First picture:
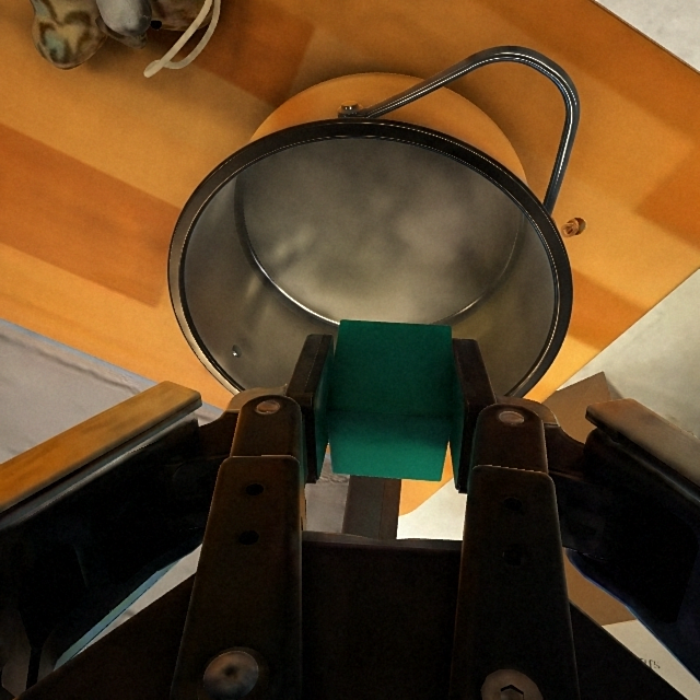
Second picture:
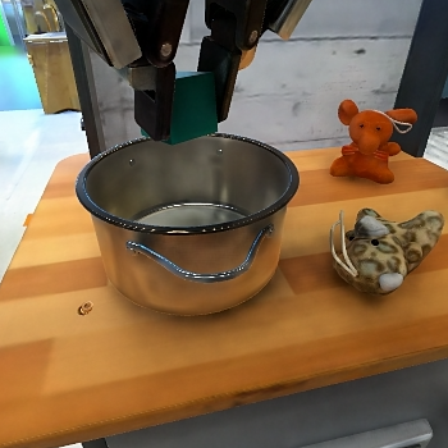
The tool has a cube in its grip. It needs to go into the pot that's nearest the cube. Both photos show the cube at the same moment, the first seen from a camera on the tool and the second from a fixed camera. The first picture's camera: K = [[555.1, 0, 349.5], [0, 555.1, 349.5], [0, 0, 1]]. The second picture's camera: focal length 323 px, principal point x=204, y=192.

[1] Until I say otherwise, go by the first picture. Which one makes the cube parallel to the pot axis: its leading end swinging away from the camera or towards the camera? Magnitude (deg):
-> Away, 6°
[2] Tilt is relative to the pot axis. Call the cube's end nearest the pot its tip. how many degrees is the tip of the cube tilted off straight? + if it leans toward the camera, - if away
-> +6°
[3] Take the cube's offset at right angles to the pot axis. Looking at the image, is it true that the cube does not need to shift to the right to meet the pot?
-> Yes
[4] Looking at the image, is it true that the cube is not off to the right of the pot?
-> No
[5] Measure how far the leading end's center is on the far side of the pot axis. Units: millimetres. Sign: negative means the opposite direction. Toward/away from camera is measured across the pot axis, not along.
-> -9.8
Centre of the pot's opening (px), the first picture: x=362, y=321
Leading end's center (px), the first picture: x=393, y=359
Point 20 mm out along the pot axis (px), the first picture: x=356, y=364
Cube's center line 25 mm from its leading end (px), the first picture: x=388, y=434
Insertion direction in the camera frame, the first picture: [0.12, -0.67, 0.73]
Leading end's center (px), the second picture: x=179, y=133
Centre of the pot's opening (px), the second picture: x=188, y=167
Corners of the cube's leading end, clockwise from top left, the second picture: x=141, y=135, x=185, y=123, x=218, y=131, x=171, y=146
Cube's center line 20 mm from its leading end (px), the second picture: x=174, y=94
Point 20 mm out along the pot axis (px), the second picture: x=187, y=135
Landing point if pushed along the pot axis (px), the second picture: x=181, y=178
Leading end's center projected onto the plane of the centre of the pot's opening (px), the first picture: x=398, y=301
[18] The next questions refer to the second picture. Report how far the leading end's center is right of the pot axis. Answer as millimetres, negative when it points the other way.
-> -4.2
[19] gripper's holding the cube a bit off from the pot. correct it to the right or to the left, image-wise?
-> to the right
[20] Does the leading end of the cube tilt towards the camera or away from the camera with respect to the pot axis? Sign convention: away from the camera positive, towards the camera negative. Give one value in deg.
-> -4
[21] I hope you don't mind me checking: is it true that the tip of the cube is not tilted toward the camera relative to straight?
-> No
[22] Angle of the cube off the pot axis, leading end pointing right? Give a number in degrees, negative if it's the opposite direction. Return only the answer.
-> 4
